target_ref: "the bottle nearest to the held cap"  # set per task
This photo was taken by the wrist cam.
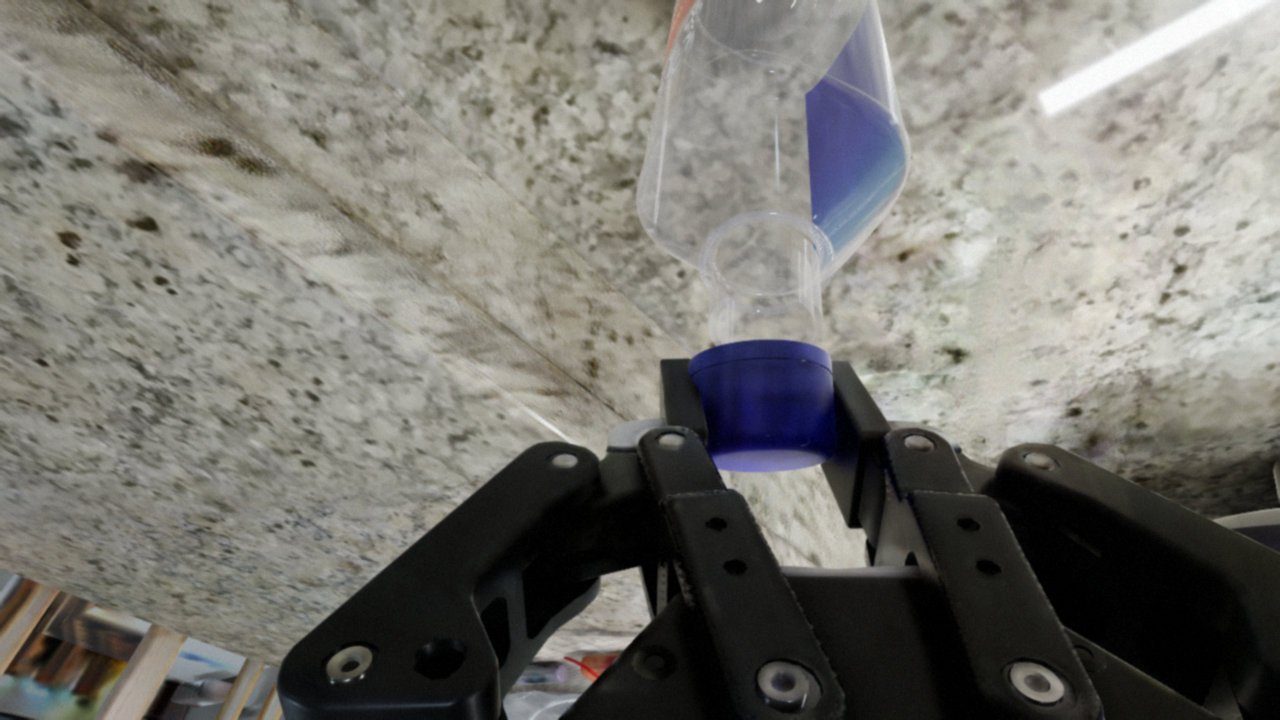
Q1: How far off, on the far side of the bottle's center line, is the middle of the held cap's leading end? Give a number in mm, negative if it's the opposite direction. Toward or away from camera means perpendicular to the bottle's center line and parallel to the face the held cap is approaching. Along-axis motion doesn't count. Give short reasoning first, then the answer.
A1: Leading end at (758,363), bottle at (764,328)
Gap along the axis ≈ 6.3 mm
Pushed straight on, it lands at (758,342)
Its miss has a component of 14.3 px further from the camera
Scale that way ≈ 3.06 px/mm
Offset = 14.3 / 3.06 = 4.7 mm
Answer: 4.7
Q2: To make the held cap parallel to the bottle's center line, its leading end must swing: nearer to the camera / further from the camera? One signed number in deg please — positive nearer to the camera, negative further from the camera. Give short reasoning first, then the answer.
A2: If it were straight, the held cap would be seen about 49° from end-on
It's seen about 72° from end-on
Its rear end leans 72 - 49 = 23° further from the camera, so its leading end points nearer to the camera
Answer: -23
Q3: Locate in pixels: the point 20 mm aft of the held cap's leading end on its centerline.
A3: (763,452)
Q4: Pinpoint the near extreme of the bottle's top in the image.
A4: (765,286)
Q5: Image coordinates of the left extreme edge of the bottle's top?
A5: (707,328)
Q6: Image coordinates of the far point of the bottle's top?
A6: (764,366)
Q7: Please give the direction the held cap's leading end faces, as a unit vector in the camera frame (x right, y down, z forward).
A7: [0.00, -0.95, 0.33]
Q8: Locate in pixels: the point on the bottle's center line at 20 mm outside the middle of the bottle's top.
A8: (764,399)
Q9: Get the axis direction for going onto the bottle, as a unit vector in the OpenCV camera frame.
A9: [0.12, -0.75, 0.65]
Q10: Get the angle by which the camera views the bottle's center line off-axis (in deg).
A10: 46°
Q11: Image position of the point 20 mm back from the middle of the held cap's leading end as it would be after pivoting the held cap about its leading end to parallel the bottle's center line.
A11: (757,437)
